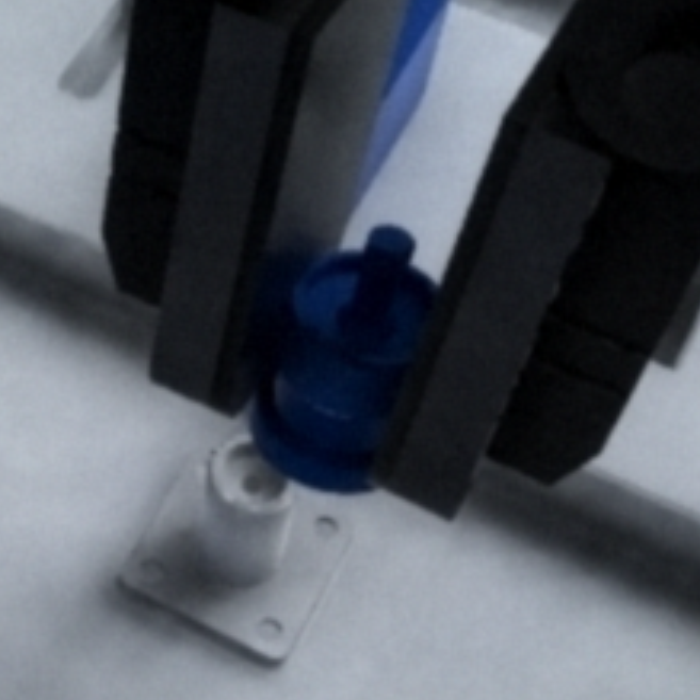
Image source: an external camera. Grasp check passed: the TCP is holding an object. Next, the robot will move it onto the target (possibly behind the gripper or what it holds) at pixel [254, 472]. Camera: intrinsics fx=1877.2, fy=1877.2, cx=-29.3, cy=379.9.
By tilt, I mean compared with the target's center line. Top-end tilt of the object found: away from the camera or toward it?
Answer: The top end is tilted 10° away from the camera.
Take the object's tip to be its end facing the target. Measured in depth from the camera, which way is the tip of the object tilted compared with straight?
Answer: Toward the camera
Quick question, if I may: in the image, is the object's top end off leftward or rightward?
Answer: It is off 2° rightward.
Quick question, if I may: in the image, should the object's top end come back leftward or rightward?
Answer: It should come back 2° leftward.
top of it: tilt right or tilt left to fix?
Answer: left
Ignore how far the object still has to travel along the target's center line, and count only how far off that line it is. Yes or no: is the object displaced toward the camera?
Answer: Yes
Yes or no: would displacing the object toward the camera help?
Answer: No
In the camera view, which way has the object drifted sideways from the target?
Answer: To the right
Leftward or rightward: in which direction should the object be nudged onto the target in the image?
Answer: Leftward
